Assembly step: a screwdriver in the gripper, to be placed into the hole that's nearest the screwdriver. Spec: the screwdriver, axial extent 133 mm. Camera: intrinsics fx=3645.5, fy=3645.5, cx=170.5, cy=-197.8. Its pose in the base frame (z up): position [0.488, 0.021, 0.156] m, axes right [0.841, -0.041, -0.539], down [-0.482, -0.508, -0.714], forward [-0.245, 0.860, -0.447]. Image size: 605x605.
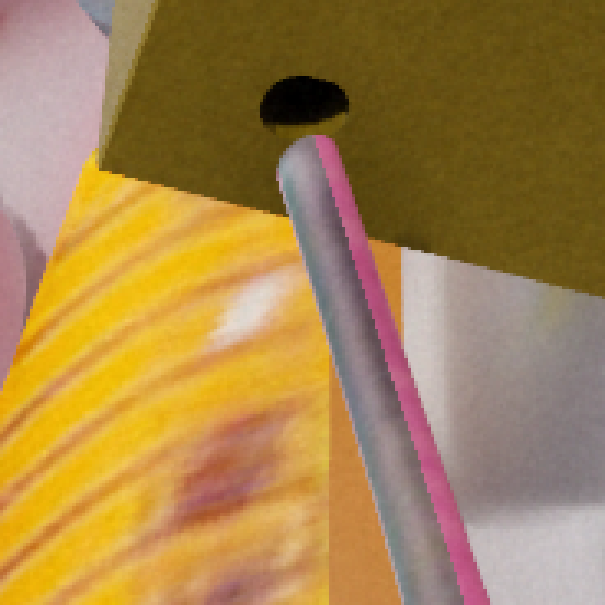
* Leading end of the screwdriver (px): [306, 161]
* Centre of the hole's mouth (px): [304, 108]
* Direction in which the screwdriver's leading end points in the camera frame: [-0.18, -0.49, 0.85]
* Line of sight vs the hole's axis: 39 degrees
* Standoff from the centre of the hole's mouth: 5.1 mm
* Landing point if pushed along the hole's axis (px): [308, 105]
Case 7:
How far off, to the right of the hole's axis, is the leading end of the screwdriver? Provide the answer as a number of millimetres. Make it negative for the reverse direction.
0.2
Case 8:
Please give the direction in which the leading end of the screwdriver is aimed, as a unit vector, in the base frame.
[-0.12, 0.99, 0.07]
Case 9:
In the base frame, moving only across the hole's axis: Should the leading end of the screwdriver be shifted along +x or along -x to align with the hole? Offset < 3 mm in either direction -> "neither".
neither
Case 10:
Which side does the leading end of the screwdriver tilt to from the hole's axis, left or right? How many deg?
Left, 13 degrees
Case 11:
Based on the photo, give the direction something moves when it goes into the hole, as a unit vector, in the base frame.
[0.11, 0.99, 0.00]
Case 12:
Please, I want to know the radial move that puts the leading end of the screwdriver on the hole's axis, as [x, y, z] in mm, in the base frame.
[-0.4, 0.0, -0.1]
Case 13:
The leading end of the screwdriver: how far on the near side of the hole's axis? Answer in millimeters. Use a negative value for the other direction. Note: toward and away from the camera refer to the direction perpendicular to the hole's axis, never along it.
0.3
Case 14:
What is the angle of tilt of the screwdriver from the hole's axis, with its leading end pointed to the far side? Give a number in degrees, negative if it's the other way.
4
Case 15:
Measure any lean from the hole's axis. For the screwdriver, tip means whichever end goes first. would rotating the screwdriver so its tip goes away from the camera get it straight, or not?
no
